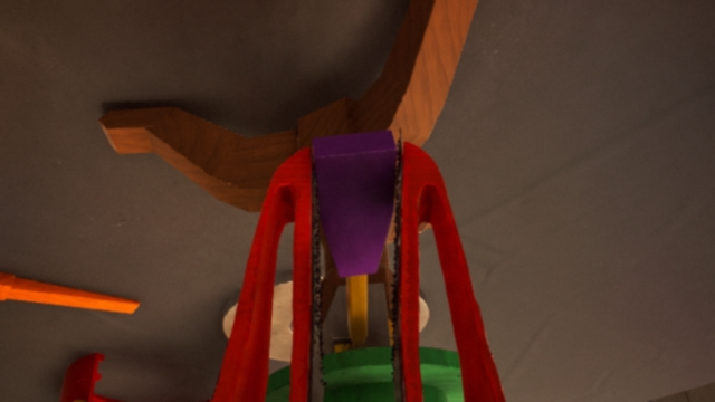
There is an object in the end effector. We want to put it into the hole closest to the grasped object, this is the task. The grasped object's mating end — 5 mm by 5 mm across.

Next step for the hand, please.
Swing the object's back end 8 degrees toward the camera, pivoting on its leading end. Turn it 4 degrees clockwise, as seen from its back end. Shift the object 3.9 mm left and 2.0 mm toward the camera. Then guide it straight in.
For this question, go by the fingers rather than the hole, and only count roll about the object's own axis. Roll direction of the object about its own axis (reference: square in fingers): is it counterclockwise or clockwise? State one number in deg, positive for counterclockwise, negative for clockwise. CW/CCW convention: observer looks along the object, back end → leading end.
+7
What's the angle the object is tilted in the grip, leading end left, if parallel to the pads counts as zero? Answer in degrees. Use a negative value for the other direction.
0
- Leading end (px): (357, 337)
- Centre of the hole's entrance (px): (344, 347)
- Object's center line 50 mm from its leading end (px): (355, 223)
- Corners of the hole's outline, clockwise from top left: (333, 338), (353, 337), (355, 357), (334, 358)
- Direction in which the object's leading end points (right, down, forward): [0.01, 0.68, 0.74]
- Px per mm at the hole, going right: 3.5
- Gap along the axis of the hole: 2.5 mm
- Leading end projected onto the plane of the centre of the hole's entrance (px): (357, 341)
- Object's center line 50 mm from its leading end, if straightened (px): (359, 248)
